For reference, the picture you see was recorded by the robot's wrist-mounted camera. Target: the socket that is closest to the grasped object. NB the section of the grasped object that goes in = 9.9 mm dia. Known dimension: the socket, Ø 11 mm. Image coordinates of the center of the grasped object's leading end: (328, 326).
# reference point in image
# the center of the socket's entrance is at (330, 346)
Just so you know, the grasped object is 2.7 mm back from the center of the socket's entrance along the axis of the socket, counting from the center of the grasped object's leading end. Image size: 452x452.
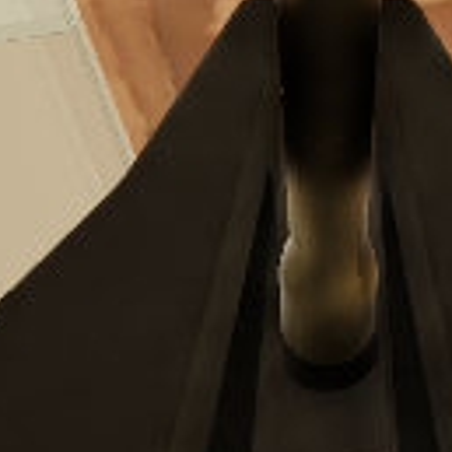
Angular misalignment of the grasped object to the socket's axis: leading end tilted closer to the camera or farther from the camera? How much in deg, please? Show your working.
Leading end at (328, 326)
30 mm back along its center line: (328, 123)
If it were straight, that would be at (292, 113)
The difference has a component of 14.4 px closer to the camera
At about 7.25 px/mm, that's 14.4 / 7.25 = 2.0 mm
Its tail end leans asin(2.0 / 30) = 4° that way, so its leading end points farther from the camera
Answer: Farther, 4°
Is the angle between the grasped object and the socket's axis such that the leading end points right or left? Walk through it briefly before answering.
Leading end at (328, 326)
30 mm back along its center line: (328, 123)
If it were straight, that would be at (292, 113)
The difference has a component of 32.8 px right
At about 10.72 px/mm, that's 32.8 / 10.72 = 3.1 mm
Its tail end leans asin(3.1 / 30) = 6° that way, so its leading end points left
Answer: Left
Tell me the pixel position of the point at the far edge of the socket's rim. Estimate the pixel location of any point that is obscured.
(323, 304)
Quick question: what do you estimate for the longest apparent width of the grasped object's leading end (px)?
94 px
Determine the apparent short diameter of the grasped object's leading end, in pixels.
81 px
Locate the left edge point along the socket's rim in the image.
(279, 356)
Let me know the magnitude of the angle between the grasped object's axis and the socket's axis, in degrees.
7°
